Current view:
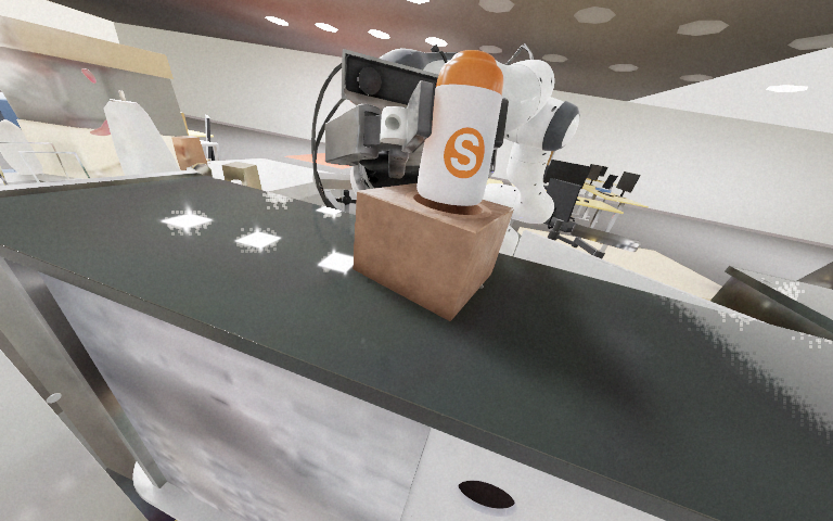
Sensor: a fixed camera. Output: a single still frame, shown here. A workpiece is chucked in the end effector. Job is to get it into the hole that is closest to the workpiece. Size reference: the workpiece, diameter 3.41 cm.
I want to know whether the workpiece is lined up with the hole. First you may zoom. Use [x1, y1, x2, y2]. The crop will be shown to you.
[310, 20, 550, 260]
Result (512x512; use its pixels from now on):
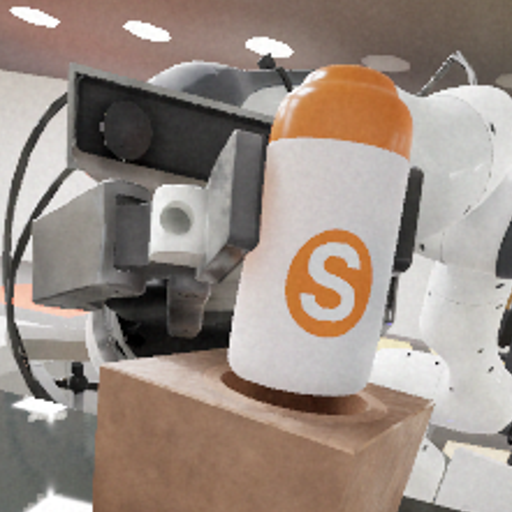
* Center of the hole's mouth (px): (294, 390)
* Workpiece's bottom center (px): (295, 381)
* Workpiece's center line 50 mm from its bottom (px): (341, 136)
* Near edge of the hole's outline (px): (289, 409)
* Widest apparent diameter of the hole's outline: 151 px
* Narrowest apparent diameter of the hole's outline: 36 px
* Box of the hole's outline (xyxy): [220, 369, 368, 415]
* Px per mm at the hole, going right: 3.9
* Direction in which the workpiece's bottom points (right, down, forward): [-0.13, 0.90, 0.42]
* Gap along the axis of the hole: 3 mm
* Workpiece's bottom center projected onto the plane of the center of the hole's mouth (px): (292, 394)
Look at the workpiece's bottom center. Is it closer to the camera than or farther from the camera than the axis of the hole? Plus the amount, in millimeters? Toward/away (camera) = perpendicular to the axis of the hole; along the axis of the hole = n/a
Hard to tell from this view: probably between 7 mm closer and 4 mm farther. A closer look or another angle would help.
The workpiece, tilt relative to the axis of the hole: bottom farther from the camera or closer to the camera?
Closer
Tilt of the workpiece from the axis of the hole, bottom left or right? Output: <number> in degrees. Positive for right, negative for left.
+2
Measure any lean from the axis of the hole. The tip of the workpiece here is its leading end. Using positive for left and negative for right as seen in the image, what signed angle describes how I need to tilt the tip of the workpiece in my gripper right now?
2°
